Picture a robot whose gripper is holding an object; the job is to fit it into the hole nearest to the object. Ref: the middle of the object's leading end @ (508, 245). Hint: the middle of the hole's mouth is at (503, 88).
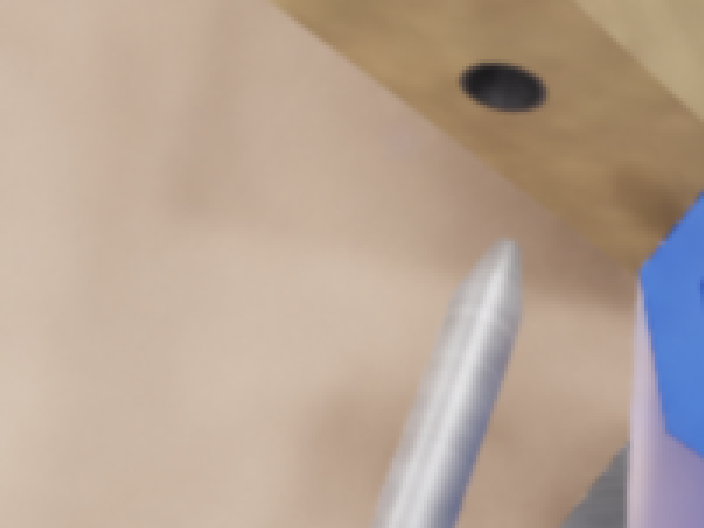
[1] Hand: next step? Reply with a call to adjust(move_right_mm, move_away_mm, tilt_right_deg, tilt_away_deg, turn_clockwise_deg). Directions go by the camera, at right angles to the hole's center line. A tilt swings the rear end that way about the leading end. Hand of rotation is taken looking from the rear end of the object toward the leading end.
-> adjust(-3.3, 1.1, 7, 5, 0)
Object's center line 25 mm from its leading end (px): (429, 477)
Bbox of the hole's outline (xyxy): [466, 66, 541, 108]
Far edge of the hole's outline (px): (500, 107)
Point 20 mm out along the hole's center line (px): (469, 266)
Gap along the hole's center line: 17.6 mm
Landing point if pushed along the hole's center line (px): (537, 88)
